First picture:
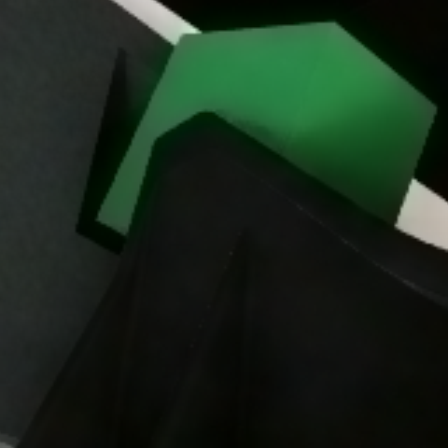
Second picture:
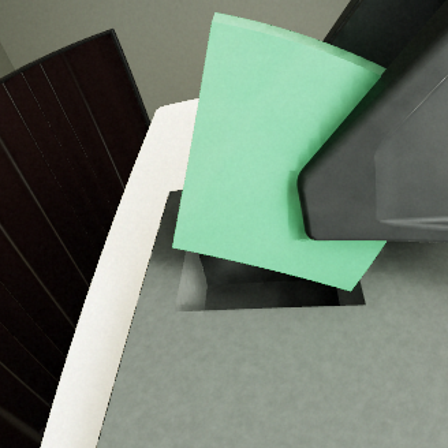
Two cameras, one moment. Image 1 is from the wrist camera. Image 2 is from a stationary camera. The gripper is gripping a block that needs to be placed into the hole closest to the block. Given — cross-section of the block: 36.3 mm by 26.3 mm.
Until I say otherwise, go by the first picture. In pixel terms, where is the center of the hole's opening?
[159, 170]
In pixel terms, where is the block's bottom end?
[193, 157]
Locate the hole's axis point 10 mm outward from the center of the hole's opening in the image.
[196, 154]
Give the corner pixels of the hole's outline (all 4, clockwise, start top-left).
[119, 46], [225, 121], [201, 300], [75, 231]
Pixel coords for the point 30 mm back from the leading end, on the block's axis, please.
[306, 169]
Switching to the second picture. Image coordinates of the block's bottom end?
[264, 225]
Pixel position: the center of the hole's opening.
[267, 257]
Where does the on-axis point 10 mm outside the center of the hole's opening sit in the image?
[263, 222]
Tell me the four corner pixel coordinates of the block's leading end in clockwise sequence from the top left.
[186, 175], [328, 212], [351, 291], [172, 247]
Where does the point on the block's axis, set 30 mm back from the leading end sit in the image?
[313, 93]
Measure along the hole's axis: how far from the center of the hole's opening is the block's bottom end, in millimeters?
8.8 mm
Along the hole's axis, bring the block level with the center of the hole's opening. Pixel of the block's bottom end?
[268, 256]
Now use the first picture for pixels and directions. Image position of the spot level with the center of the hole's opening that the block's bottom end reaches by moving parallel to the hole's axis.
[160, 171]
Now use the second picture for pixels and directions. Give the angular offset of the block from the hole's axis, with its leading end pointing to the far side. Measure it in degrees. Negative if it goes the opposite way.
1
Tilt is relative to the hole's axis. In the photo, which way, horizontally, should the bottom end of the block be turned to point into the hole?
Right
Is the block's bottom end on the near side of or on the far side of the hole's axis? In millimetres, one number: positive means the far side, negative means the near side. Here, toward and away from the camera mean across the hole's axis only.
0.3
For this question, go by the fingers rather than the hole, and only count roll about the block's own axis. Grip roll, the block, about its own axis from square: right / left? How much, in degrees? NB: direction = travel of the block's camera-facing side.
0 degrees
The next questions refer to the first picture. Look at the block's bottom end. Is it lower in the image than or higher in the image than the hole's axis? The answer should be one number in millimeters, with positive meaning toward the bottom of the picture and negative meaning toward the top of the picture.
0.3
